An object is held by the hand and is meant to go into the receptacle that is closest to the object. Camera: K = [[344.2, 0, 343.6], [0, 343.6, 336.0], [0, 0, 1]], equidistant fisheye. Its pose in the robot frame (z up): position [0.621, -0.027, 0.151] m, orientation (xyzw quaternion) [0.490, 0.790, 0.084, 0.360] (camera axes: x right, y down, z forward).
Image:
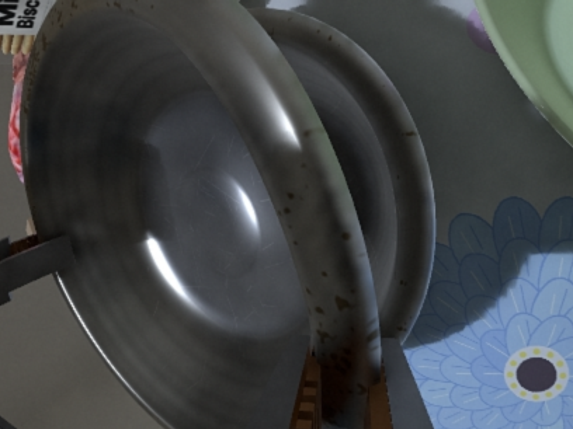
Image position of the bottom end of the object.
(216, 224)
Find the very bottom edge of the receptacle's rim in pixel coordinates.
(278, 382)
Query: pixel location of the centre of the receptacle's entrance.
(219, 224)
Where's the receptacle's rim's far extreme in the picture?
(143, 255)
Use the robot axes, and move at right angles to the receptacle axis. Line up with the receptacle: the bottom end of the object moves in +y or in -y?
-y
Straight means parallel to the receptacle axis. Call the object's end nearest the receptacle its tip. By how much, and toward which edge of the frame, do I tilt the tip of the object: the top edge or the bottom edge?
4° toward the bottom edge
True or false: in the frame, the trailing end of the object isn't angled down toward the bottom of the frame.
False
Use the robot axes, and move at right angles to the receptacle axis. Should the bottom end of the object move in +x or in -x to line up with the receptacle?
+x
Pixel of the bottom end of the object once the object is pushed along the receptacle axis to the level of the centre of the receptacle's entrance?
(230, 219)
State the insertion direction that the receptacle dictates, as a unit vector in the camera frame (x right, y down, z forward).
[0.49, -0.49, 0.73]
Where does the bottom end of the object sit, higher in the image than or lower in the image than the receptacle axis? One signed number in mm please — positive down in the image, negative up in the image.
-0.3
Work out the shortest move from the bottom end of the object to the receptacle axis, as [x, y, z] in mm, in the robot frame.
[4.7, -6.4, 0.0]
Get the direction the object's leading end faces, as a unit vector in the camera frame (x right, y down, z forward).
[0.48, -0.55, 0.68]
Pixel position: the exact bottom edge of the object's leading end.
(262, 330)
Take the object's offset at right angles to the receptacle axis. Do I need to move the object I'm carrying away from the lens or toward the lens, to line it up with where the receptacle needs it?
I need to move it away from the lens.
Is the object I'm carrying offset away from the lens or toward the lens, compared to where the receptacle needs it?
It's offset toward the lens.
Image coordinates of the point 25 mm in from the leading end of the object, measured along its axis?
(168, 249)
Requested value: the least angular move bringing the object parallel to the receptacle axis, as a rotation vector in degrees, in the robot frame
[1, -4, 0]
